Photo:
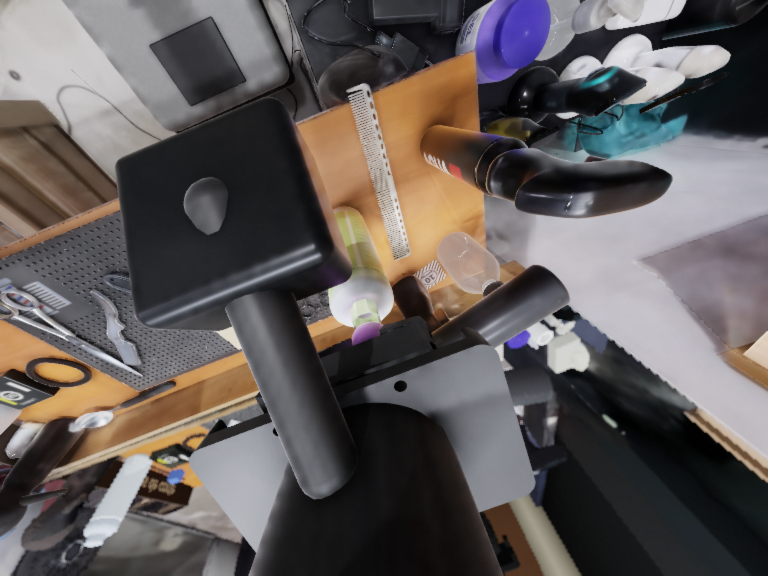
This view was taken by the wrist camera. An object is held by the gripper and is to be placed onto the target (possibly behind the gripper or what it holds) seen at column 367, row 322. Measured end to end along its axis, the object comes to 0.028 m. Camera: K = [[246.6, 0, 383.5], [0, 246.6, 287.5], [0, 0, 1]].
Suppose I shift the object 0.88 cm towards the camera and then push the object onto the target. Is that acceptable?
Not yet. Tilt the object's rear end 7 degrees away from the camera, pivoting on its leading end. Then make that move, and guide it straight on.
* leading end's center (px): [370, 335]
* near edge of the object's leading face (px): [367, 321]
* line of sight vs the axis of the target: 45 degrees
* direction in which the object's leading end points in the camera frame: [-0.17, -0.48, 0.86]
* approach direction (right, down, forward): [-0.21, -0.58, 0.79]
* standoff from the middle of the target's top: 0.58 cm
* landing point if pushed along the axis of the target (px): [369, 330]
